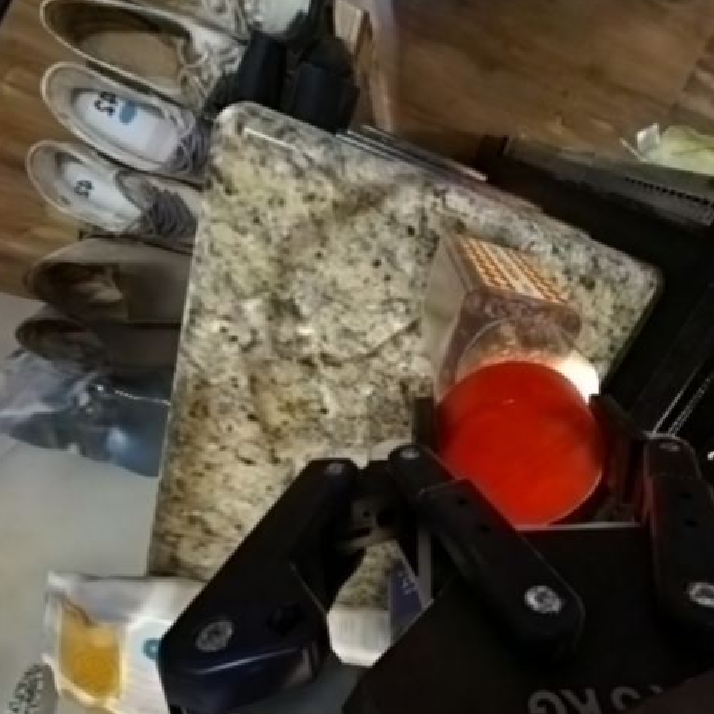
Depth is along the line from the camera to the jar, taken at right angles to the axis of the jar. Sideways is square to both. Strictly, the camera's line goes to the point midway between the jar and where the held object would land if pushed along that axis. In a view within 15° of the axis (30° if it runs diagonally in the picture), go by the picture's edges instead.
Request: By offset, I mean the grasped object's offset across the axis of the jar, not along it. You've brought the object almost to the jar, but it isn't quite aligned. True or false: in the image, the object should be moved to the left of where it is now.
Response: False

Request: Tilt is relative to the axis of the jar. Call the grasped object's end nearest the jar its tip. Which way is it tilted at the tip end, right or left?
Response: right

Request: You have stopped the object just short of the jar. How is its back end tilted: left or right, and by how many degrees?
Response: Left, 3°

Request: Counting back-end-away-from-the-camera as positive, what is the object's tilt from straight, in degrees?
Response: -2 degrees

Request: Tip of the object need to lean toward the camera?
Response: Yes
